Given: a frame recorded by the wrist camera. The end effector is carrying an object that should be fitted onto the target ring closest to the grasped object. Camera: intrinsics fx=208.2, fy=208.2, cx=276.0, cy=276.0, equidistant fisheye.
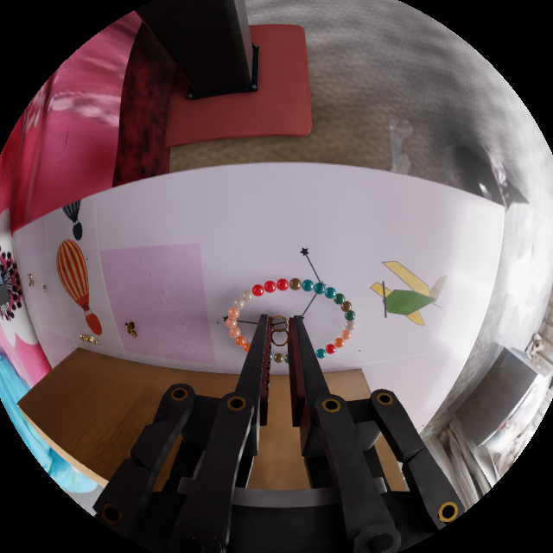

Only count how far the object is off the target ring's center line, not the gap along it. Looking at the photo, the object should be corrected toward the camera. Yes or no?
Yes
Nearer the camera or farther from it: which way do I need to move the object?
Nearer the camera.
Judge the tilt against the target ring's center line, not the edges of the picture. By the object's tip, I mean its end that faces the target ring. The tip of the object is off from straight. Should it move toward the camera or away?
toward
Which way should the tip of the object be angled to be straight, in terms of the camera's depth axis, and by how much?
Toward the camera, 22°
